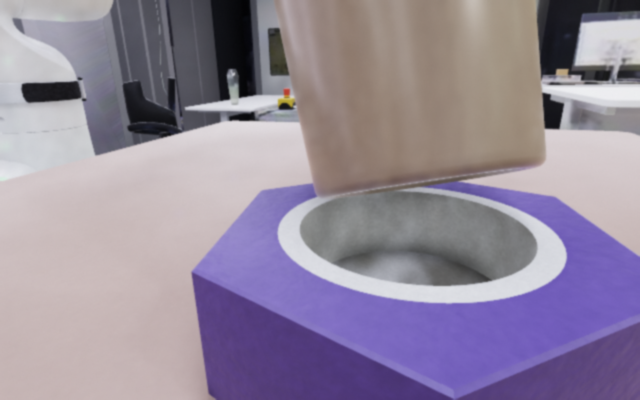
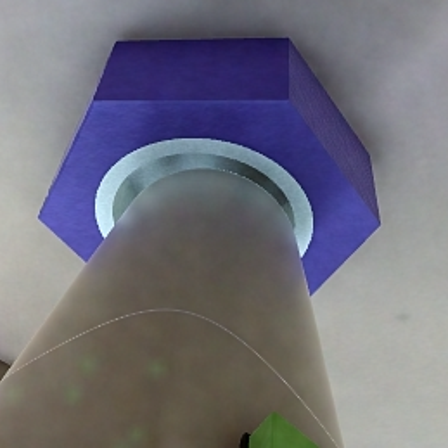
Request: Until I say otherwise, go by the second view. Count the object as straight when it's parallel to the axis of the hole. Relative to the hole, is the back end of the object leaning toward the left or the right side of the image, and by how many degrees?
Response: Toward the left side, 2.5 degrees

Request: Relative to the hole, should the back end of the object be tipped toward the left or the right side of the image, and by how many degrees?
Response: Toward the right side, 2.5 degrees

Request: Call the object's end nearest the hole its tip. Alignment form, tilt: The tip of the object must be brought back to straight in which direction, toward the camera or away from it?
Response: The tip must be brought back 21.6° toward the camera.

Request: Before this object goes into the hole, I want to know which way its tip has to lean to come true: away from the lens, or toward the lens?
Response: Toward the lens

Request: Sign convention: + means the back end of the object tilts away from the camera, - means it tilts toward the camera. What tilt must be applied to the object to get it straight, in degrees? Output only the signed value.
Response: +21.6

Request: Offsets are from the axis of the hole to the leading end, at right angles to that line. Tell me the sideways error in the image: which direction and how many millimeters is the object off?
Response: Right, 3.1 mm
